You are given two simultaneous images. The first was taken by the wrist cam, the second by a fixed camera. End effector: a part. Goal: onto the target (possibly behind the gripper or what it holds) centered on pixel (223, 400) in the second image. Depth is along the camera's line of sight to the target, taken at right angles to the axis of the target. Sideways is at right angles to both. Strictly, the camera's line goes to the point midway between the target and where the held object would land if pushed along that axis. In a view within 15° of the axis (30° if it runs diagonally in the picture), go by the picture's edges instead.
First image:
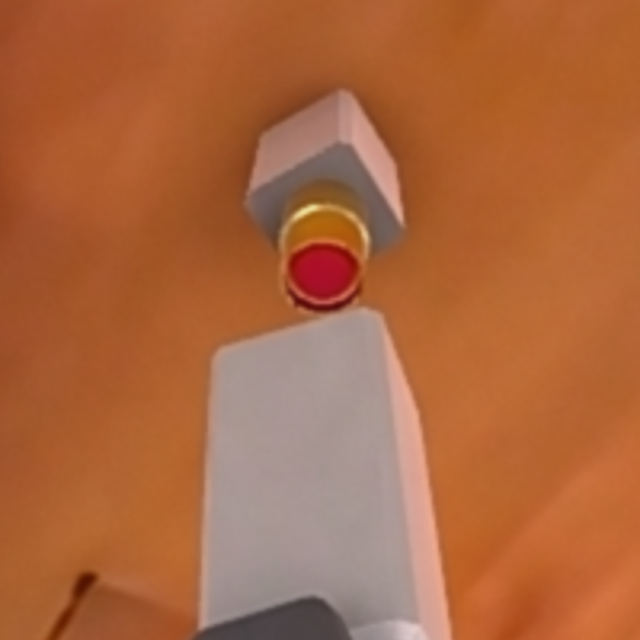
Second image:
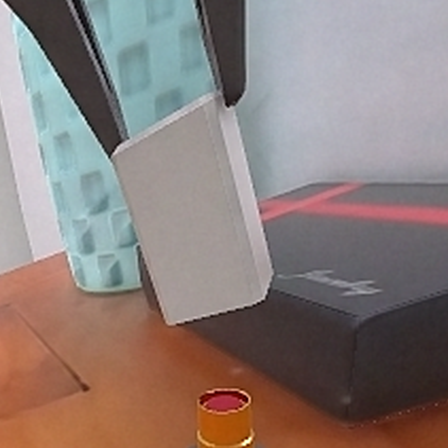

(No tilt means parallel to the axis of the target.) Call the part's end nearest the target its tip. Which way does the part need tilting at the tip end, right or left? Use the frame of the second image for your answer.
Left

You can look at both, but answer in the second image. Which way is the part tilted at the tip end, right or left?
Right

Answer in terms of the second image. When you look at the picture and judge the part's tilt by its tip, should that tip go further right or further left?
The tip should go further left.

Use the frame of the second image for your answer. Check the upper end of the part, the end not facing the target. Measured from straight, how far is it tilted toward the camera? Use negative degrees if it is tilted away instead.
-2.6°

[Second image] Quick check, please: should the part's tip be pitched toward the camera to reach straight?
No
